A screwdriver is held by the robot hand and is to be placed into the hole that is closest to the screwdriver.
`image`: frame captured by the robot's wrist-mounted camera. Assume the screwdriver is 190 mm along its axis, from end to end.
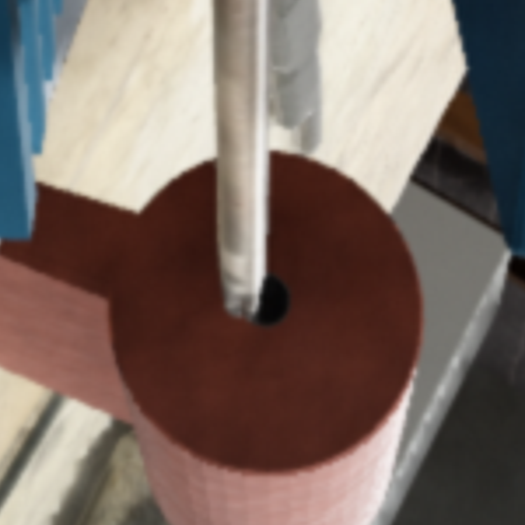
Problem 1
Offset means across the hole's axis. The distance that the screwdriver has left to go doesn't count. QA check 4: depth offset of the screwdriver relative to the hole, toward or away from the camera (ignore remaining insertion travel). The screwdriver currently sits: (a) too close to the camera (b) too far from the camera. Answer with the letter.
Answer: a
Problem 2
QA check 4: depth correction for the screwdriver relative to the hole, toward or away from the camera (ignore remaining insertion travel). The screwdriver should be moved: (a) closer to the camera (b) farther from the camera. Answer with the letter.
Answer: b
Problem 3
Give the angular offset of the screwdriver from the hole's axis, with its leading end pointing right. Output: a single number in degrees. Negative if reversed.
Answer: -1.2
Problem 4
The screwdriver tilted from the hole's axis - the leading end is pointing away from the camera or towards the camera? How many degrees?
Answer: Towards, 3.0°
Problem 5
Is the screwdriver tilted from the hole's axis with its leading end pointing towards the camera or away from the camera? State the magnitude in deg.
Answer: Towards, 3.0°
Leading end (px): [242, 312]
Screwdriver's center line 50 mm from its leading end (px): [243, 104]
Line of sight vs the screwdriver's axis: 21.3°
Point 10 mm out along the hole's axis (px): [264, 271]
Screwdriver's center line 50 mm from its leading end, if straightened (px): [233, 130]
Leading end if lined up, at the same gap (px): [264, 270]
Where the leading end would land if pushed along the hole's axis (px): [244, 339]
